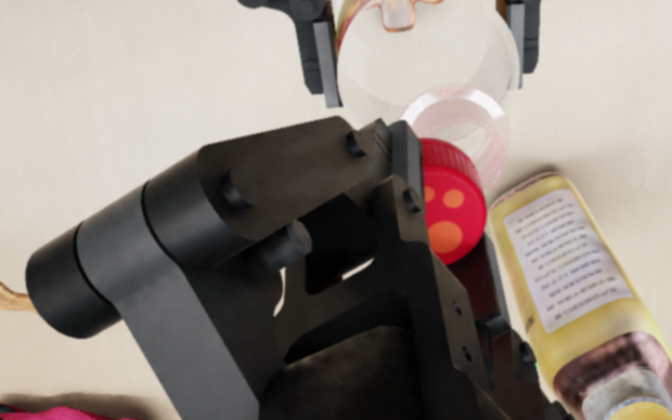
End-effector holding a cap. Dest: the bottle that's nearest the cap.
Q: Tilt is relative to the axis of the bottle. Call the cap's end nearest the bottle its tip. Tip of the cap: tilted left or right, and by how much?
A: Right by 1.7°
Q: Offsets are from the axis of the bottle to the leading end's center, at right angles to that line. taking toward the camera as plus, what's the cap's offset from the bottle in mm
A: -2 mm
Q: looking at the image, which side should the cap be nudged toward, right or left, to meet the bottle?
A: right
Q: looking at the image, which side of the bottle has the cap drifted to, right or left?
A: left
